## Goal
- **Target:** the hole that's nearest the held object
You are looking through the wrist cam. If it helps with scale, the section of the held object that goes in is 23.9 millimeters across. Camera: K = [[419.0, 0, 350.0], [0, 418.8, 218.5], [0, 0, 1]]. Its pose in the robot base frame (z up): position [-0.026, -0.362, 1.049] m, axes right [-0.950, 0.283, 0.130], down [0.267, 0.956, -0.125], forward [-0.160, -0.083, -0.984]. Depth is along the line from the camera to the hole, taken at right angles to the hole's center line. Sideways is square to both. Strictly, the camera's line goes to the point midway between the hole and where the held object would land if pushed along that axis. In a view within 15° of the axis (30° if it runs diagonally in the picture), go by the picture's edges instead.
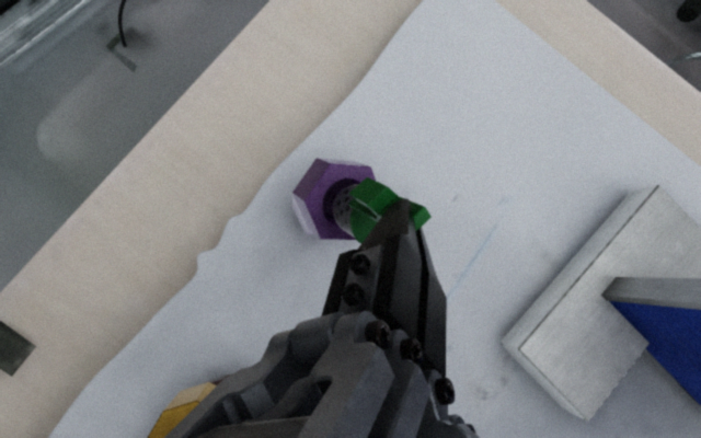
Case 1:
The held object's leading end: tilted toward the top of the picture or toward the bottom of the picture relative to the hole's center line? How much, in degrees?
1 degree down
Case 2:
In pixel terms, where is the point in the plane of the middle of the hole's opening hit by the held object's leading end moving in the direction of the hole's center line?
[349, 204]
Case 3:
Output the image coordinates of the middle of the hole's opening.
[346, 203]
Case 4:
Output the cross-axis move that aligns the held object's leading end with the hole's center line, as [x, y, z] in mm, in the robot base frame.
[1.6, -1.1, 0.9]
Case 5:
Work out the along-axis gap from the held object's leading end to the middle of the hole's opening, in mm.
2.1
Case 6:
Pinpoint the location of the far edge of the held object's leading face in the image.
[367, 215]
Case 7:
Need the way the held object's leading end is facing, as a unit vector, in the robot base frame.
[0.19, -0.43, -0.88]
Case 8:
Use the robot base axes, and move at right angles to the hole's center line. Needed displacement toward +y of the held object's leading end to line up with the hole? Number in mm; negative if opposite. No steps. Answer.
-1.1
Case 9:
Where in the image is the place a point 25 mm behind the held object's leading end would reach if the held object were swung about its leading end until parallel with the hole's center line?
[375, 219]
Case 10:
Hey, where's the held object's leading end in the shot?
[351, 205]
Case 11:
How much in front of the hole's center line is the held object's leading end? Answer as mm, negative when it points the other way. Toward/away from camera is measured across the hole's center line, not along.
-2.1
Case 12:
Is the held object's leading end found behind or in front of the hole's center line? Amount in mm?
2.1 mm behind
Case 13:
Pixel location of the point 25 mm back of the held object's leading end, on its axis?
[375, 218]
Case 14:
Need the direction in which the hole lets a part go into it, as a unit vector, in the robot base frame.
[0.18, -0.44, -0.88]
